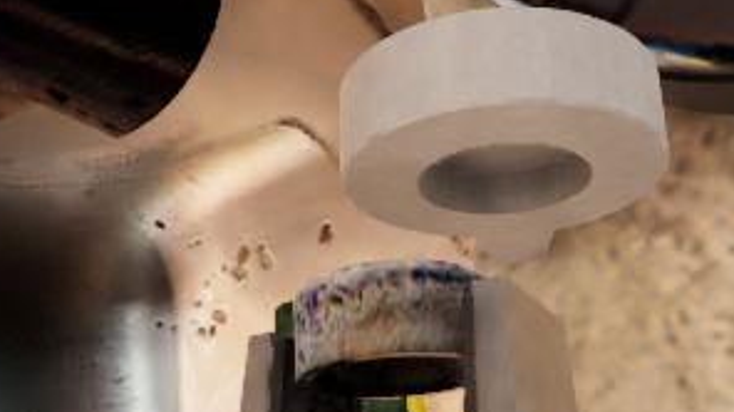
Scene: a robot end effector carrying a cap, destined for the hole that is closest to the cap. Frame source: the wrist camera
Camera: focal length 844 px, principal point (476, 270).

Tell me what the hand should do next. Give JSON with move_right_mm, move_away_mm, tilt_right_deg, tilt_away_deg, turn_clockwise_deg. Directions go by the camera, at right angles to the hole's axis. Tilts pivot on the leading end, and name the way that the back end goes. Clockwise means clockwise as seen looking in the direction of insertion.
{"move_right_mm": 18.8, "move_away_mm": 15.4, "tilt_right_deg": -2, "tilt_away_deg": -1, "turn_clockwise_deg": 0}
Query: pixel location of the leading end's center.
(394, 288)
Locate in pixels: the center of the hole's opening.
(504, 182)
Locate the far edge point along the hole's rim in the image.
(501, 214)
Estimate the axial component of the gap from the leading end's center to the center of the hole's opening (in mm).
23
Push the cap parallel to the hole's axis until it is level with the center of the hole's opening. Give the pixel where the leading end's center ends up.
(389, 148)
